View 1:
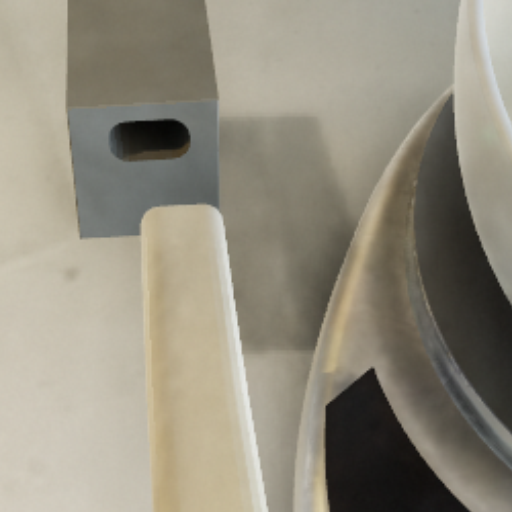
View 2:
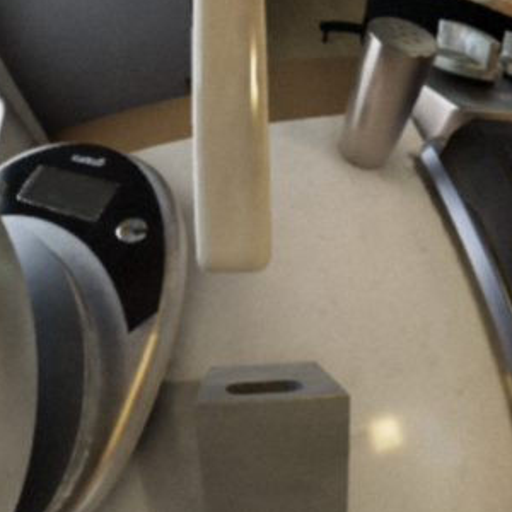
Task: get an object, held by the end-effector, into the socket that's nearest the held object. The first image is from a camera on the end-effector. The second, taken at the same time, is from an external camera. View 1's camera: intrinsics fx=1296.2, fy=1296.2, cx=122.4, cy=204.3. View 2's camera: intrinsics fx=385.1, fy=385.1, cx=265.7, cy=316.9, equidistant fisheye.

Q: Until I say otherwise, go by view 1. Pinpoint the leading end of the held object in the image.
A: (180, 217)
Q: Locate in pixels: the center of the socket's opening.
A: (149, 140)
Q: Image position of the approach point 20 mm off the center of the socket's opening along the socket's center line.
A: (153, 205)
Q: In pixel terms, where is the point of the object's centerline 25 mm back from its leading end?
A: (188, 293)
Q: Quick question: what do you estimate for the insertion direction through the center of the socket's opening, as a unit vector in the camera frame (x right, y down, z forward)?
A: [-0.02, -0.65, 0.76]
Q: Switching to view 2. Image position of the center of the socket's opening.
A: (264, 387)
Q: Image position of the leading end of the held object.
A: (235, 273)
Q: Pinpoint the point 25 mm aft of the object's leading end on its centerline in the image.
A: (230, 150)
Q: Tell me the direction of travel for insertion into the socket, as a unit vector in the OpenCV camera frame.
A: [0.05, 1.00, 0.07]
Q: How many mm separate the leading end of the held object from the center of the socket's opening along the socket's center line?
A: 24 mm
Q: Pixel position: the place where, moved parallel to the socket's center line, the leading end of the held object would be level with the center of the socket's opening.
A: (241, 388)
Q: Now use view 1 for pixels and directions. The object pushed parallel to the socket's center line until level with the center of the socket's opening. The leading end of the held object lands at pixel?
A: (173, 138)
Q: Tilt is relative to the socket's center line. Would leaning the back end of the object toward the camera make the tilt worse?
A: Yes
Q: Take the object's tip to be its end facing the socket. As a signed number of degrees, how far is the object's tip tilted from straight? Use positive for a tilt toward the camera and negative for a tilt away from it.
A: -10°
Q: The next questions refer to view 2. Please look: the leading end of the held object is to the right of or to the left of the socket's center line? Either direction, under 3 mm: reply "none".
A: left
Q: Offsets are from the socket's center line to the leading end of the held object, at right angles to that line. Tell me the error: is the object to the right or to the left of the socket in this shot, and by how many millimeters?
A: To the left, 5 millimeters
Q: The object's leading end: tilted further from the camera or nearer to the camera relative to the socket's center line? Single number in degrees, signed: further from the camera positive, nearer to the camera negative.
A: 10
